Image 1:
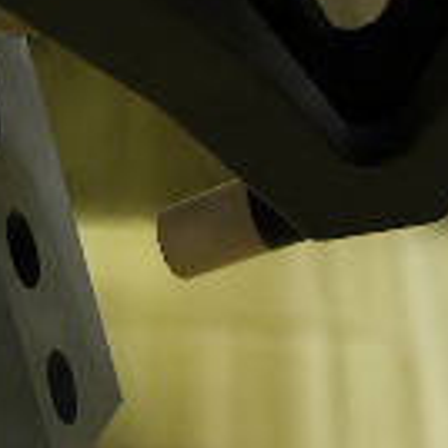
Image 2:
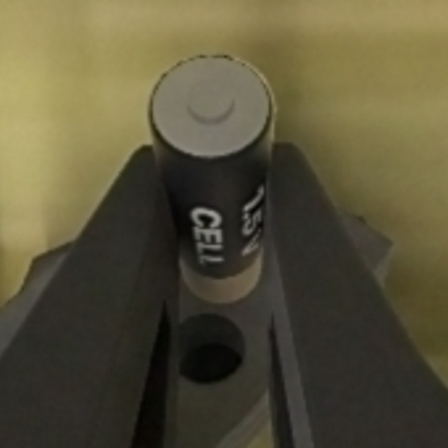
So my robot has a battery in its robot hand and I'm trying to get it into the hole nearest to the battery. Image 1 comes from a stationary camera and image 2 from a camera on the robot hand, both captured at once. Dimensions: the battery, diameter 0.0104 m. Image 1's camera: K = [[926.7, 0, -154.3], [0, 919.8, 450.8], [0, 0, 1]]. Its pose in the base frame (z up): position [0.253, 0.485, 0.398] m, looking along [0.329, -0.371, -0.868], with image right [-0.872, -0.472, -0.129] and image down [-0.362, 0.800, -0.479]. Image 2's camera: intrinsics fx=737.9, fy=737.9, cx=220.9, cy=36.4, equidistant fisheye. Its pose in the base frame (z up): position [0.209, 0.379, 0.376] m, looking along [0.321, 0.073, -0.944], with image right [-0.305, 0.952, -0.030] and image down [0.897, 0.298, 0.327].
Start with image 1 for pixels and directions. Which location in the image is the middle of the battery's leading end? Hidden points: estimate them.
[172, 245]

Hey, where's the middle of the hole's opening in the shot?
[23, 249]

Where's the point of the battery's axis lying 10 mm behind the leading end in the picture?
[246, 218]

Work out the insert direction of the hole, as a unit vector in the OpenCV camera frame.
[-0.83, 0.16, 0.53]

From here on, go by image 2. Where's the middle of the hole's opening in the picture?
[206, 348]

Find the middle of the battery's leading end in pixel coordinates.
[221, 267]

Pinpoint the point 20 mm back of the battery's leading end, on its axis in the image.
[217, 212]

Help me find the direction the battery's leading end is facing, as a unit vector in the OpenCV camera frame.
[0.02, 0.58, 0.82]

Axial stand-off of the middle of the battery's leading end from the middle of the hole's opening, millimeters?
20.2 mm

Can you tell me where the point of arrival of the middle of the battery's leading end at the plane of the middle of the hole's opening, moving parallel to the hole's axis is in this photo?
[229, 325]

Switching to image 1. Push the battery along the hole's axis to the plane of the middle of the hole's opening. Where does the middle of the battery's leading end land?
[32, 283]

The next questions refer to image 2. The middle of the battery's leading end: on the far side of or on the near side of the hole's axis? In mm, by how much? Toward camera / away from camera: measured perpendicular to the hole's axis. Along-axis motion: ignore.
3.1 mm to the far side

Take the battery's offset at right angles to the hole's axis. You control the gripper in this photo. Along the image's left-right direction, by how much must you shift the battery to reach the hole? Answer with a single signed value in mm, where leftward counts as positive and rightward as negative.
+4.0 mm

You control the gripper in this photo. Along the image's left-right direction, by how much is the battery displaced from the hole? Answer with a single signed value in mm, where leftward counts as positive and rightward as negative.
-4.0 mm

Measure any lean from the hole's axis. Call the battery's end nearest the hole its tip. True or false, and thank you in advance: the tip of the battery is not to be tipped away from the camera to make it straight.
True
